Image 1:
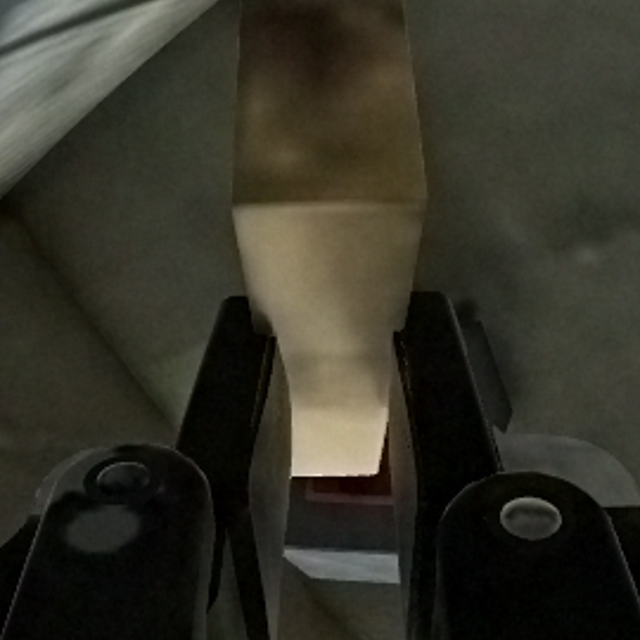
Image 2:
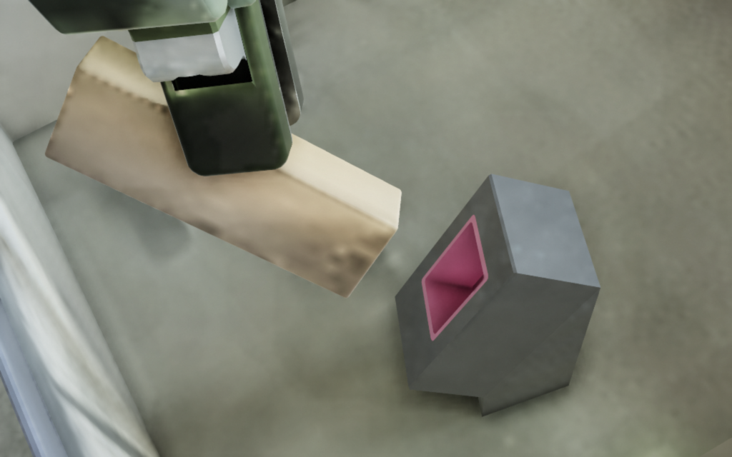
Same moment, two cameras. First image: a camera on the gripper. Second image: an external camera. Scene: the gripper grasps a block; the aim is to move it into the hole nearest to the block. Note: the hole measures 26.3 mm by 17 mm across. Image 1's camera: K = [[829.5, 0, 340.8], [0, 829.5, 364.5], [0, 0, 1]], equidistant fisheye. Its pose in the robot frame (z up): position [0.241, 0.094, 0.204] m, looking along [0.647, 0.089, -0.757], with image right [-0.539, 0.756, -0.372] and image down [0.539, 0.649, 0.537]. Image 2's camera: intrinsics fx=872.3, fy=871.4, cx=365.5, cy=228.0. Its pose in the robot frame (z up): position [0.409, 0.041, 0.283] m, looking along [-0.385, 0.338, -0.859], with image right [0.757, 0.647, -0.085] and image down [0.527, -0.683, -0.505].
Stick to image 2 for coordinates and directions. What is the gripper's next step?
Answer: Swing the block's tail end 15.4° down in the image and 7.9° towards the camera, pivoting on its leading end. Turn it 9.5° clockwise, as seen from its tail end. Move the block 5 mm down in the image and 4 mm away from the camera. Then slide it straight in.
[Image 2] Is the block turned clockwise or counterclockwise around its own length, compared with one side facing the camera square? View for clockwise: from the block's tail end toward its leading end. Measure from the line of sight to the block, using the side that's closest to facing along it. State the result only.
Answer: clockwise
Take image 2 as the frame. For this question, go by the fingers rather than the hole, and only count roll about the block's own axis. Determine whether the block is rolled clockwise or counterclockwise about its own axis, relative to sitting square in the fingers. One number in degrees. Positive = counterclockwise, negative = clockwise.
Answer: 1.6
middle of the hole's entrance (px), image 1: (362, 430)
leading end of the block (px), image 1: (328, 405)
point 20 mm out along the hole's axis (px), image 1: (330, 383)
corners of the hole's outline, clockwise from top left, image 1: (330, 371), (412, 369), (397, 496), (310, 493)
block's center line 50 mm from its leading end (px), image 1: (314, 241)
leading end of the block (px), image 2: (375, 245)
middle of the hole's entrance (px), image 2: (452, 279)
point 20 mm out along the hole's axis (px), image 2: (379, 267)
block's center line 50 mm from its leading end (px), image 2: (177, 149)
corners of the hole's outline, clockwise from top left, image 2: (471, 220), (484, 277), (434, 335), (424, 280)
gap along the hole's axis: 24 mm
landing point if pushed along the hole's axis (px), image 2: (462, 260)
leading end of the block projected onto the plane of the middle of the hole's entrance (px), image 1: (366, 459)
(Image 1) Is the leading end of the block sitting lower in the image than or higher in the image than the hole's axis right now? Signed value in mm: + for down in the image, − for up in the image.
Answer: 6
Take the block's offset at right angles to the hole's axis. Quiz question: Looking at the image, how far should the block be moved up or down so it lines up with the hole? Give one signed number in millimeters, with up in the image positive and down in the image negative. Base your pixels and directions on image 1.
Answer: +6 mm
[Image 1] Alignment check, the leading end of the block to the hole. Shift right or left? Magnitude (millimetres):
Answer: left, 1 mm
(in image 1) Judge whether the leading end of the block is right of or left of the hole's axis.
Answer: right
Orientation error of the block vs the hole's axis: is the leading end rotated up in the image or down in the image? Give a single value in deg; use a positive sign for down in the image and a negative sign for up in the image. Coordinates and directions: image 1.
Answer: -6.1
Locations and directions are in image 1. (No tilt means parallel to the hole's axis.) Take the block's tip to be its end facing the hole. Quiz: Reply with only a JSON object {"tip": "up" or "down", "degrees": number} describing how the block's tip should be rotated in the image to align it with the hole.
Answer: {"tip": "down", "degrees": 6.1}
